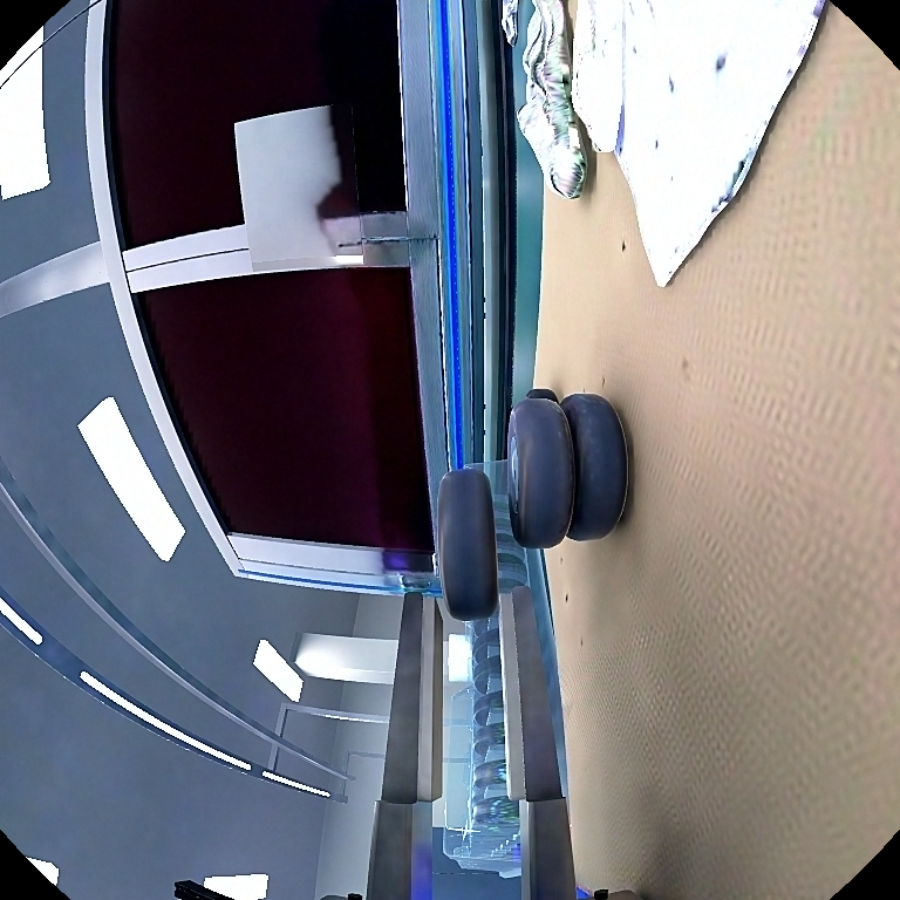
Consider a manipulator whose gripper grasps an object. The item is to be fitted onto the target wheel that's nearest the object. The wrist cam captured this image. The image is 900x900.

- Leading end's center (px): x=494, y=543
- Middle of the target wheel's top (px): x=511, y=474
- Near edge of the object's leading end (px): x=497, y=550
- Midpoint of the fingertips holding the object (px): x=469, y=608
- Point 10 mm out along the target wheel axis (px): x=477, y=474
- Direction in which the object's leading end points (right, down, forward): [1.00, -0.07, -0.06]
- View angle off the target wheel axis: 84 degrees
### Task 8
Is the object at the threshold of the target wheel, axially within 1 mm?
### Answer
No
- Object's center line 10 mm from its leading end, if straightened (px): x=459, y=543
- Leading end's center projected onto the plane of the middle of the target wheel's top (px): x=513, y=542
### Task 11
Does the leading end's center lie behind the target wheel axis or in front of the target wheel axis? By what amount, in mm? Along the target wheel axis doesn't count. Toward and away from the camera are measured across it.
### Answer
Unclear from this view: probably between 9.0 mm in front and 2.0 mm behind. A closer look or another angle would help.
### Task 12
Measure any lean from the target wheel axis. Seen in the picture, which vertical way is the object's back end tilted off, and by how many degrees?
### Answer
Down, 3°
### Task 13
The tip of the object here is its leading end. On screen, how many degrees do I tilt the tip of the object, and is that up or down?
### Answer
3°, down
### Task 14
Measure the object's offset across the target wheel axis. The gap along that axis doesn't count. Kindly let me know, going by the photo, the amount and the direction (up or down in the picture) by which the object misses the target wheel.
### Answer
Down, 20.0 mm
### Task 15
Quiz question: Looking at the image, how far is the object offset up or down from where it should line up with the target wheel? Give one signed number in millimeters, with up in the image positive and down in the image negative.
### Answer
-20.0 mm
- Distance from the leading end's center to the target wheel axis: 20.0 mm
